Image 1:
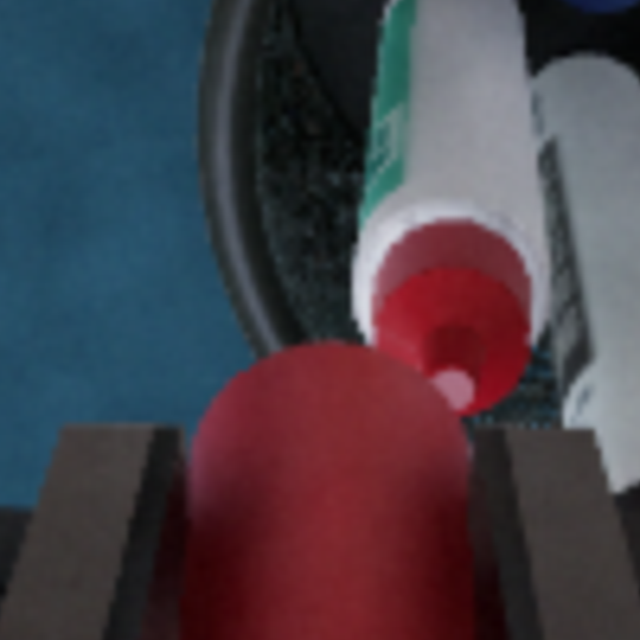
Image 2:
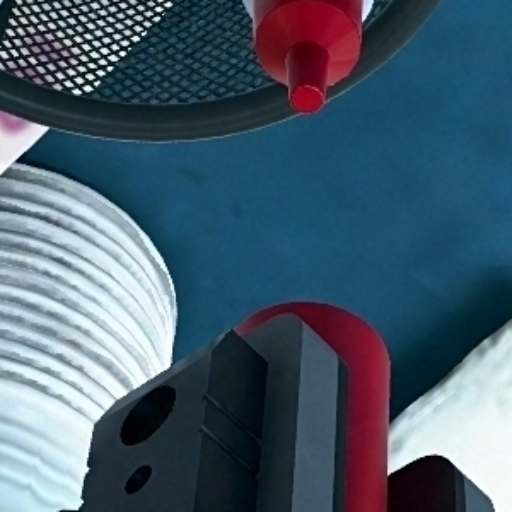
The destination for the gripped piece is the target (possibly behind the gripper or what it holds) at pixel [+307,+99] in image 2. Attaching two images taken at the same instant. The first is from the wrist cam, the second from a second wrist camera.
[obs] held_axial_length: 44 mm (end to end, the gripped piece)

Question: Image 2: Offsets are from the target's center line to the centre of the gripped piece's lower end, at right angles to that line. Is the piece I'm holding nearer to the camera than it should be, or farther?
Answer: It's farther than it should be.
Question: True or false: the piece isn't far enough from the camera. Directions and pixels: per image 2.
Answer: False
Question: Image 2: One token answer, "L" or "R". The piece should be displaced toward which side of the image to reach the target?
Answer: L
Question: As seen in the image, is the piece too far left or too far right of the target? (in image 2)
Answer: Too far right
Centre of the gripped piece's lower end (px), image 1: (330, 474)
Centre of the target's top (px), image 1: (452, 390)
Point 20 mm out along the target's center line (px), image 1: (462, 493)
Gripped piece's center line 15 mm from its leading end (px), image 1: (329, 578)
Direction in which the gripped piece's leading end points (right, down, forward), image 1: [-0.04, -0.26, 0.97]
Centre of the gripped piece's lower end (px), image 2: (304, 366)
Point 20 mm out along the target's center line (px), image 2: (302, 205)
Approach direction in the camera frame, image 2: [-0.03, -0.68, 0.74]
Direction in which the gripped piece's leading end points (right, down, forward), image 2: [-0.05, -0.67, 0.74]
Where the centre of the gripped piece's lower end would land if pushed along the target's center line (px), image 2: (312, 180)
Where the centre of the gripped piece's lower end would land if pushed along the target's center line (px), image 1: (334, 306)
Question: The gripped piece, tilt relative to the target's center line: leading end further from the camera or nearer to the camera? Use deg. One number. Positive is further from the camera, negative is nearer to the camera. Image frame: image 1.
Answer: -1
